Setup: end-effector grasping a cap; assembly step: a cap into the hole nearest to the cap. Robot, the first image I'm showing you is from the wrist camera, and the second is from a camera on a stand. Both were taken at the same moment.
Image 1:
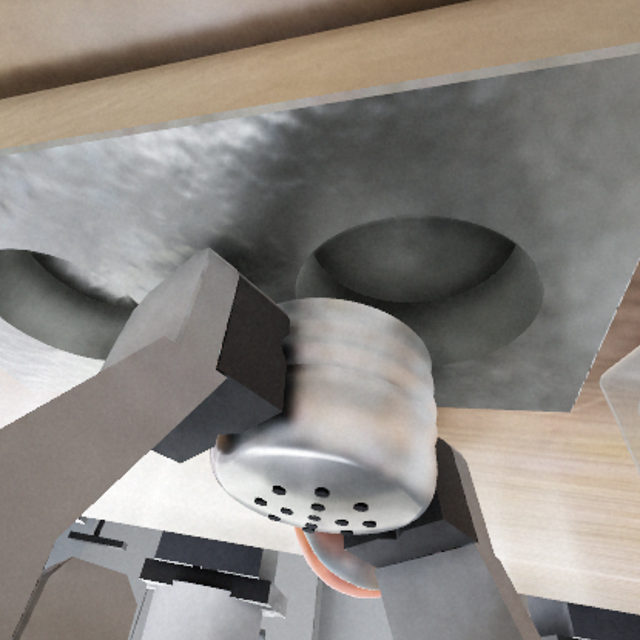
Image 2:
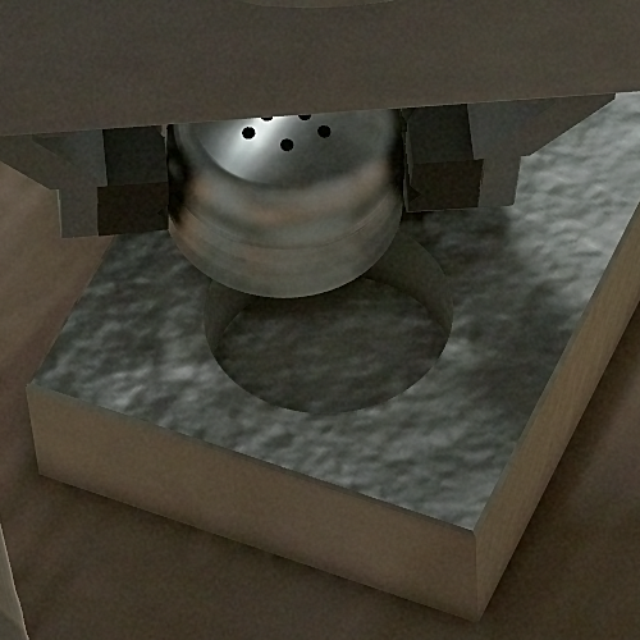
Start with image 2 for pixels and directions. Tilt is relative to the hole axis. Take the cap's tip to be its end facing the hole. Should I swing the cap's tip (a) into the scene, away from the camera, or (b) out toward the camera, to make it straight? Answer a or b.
b
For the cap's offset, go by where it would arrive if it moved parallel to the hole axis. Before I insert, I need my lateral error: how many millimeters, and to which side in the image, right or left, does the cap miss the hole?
5.0 mm, left
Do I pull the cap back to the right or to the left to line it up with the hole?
right
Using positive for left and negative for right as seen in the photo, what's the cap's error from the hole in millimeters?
+5.0 mm
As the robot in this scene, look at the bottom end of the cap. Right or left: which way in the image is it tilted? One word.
left
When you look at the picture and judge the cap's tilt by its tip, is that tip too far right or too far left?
The tip is too far left.
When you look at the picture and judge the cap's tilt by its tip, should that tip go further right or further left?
The tip should go further right.
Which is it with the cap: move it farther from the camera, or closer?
Move it closer to the camera, 18.4 mm.
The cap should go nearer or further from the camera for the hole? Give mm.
Nearer, 18.4 mm.
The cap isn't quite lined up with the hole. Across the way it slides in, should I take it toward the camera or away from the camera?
toward
